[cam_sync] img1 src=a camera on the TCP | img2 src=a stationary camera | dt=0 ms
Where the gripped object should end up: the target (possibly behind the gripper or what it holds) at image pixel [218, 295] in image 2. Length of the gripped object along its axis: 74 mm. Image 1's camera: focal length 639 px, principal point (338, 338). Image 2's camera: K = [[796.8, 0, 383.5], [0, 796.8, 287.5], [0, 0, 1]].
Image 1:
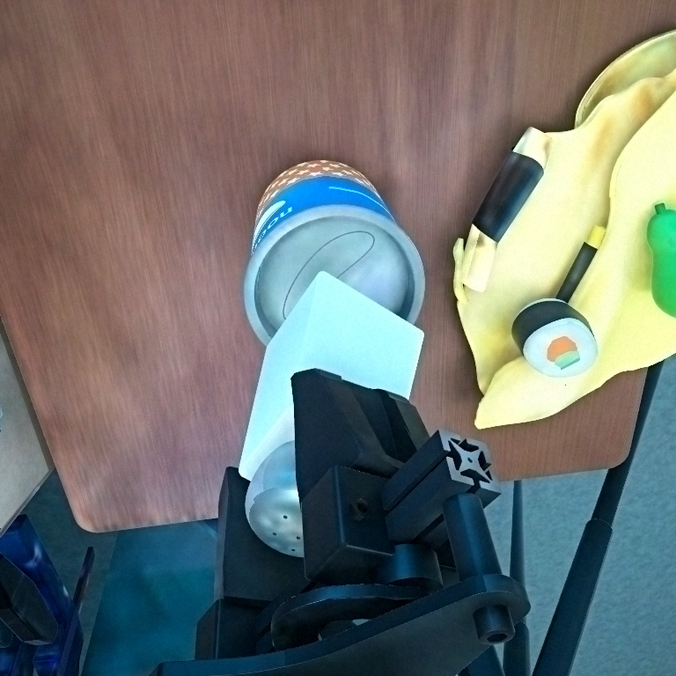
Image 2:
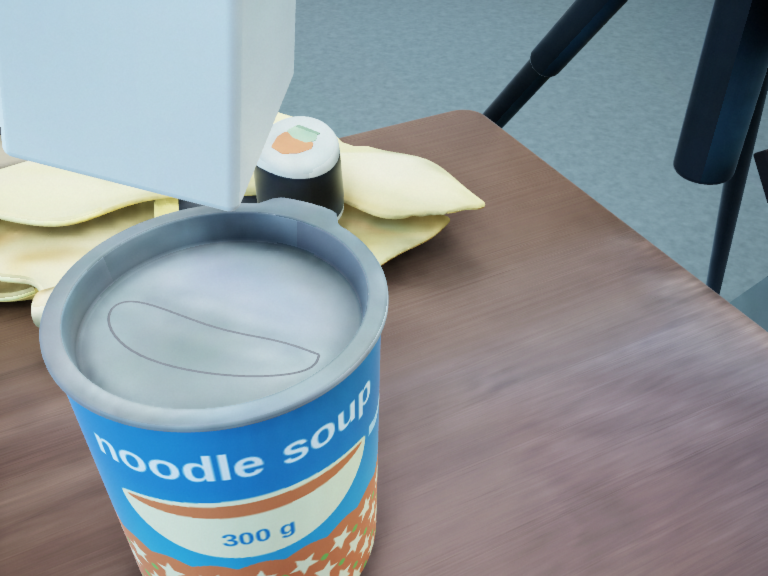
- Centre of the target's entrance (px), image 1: (335, 294)
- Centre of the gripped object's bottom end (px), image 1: (343, 339)
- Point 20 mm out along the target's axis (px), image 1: (342, 319)
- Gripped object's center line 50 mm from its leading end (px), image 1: (316, 456)
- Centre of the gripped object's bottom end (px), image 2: (161, 112)
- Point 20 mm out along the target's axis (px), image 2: (202, 209)
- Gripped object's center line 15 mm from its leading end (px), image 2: (159, 30)
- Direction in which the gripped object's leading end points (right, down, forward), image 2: [-0.19, 0.63, 0.76]
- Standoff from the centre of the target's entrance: 40.7 mm
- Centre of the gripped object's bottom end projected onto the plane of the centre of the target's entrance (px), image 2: (200, 306)
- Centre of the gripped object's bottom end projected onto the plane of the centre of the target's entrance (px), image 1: (330, 285)
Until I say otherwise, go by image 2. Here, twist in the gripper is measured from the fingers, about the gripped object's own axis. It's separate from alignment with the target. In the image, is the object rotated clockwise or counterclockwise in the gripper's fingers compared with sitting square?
clockwise
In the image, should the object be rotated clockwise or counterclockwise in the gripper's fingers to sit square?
counterclockwise
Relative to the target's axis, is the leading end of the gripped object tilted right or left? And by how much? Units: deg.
Left, 8°
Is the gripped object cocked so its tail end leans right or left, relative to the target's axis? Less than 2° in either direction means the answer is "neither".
Right
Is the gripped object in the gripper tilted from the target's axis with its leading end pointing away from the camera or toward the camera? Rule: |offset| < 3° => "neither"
Away
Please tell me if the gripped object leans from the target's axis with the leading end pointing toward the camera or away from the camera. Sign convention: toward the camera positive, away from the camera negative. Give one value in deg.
-14
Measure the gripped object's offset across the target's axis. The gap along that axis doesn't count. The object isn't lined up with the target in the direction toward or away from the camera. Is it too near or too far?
Too near
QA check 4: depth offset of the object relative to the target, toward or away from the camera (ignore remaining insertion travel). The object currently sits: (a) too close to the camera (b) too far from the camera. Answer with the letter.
a
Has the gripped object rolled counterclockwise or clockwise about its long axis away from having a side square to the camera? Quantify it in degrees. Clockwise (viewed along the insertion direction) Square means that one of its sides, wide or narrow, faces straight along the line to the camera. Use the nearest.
Clockwise, 20°
